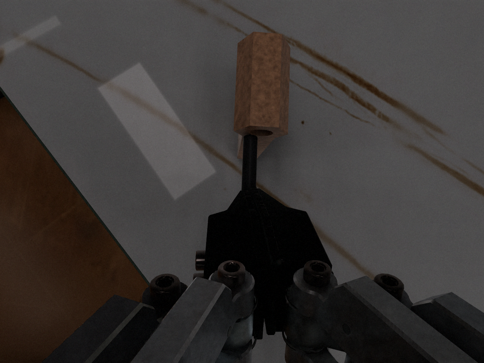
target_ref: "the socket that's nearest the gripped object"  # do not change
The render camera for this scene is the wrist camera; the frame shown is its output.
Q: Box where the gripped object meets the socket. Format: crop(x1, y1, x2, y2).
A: crop(200, 110, 300, 210)
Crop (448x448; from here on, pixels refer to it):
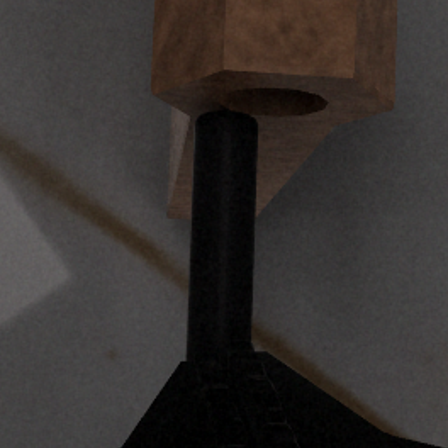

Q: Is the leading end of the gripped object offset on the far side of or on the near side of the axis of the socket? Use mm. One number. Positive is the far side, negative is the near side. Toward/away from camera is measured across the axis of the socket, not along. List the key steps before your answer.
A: Leading end at (226, 115), socket at (273, 102)
Gap along the axis ≈ 0.6 mm
Pushed straight in, it lands at (226, 109)
Its miss has a component of 8.6 px to the far side
Scale that way ≈ 2.92 px/mm
Offset = 8.6 / 2.92 = 2.9 mm
Answer: +2.9

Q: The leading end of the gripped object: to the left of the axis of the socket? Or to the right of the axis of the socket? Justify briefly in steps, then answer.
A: Leading end at (226, 115), socket at (273, 102)
Gap along the axis ≈ 0.6 mm
Pushed straight in, it lands at (226, 109)
Its miss has a component of 46.0 px left
Scale that way ≈ 11.34 px/mm
Offset = 46.0 / 11.34 = 4.1 mm
Answer: Left

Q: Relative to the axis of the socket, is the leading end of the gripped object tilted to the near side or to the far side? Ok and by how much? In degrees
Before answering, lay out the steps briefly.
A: If it were straight, the gripped object would be seen about 76° from end-on
It's seen about 76° from end-on
Its tail end leans 76 - 76 = 0°
Answer: 0°

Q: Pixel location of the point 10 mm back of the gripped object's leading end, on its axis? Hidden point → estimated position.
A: (222, 226)

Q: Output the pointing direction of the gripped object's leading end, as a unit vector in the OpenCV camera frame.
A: [0.04, -0.99, 0.10]

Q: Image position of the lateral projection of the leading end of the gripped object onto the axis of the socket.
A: (272, 109)

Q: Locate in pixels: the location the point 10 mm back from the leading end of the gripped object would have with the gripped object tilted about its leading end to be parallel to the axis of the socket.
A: (221, 226)
